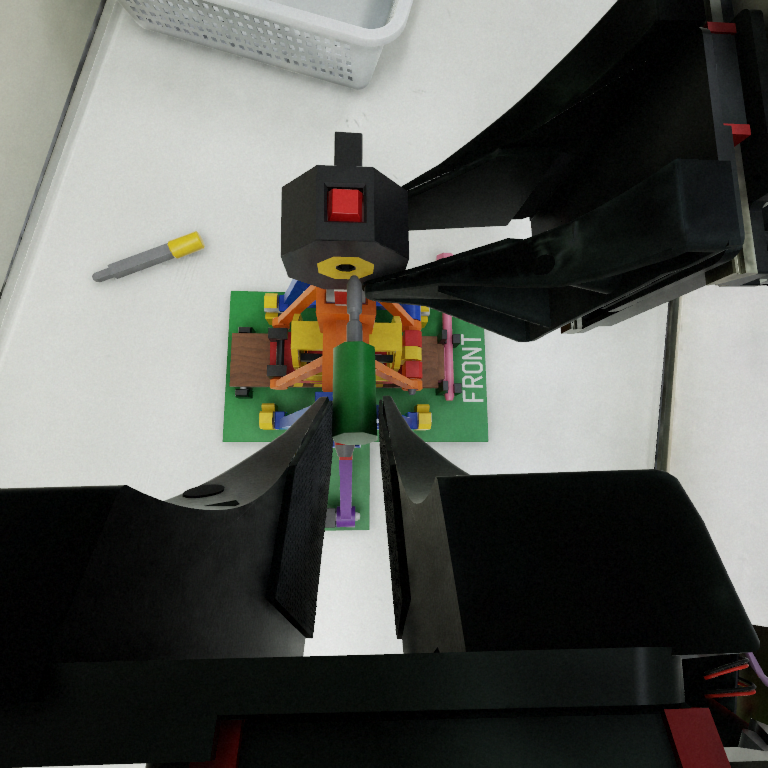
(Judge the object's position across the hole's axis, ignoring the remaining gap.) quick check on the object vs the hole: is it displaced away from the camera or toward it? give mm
away from the camera, 2 mm
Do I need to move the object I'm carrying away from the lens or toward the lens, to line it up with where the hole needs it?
I need to move it toward the lens.
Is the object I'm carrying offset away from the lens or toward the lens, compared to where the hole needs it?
It's offset away from the lens.
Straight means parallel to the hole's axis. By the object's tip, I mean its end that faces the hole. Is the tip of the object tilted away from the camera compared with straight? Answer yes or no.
yes
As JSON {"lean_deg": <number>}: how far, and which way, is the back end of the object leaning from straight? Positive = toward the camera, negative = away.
{"lean_deg": 16}
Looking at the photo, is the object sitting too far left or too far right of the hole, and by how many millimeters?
Too far right, 3 mm
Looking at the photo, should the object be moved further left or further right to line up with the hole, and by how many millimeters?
Further left, 3 mm
